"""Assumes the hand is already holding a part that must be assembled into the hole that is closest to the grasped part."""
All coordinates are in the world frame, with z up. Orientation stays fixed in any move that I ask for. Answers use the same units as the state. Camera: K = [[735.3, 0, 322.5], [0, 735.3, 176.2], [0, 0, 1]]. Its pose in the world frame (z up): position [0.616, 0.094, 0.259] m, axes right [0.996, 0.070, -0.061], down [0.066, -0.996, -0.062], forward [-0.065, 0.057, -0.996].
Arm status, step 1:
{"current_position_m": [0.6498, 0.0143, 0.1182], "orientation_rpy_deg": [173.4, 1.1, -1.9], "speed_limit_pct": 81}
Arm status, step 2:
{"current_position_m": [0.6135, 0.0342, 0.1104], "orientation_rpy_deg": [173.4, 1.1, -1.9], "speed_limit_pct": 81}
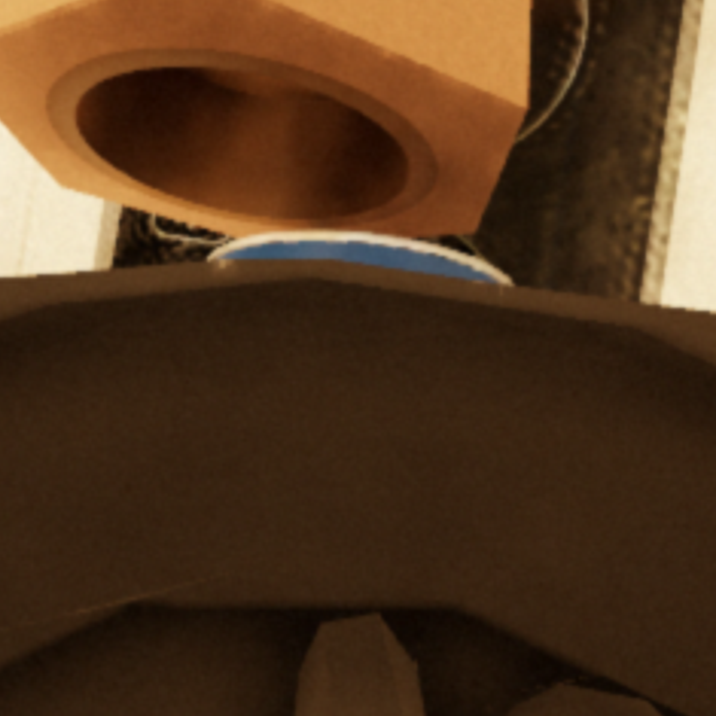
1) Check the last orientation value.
[173.4, 1.1, -1.9]

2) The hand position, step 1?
[0.6498, 0.0143, 0.1182]

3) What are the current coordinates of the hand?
[0.6135, 0.0342, 0.1104]
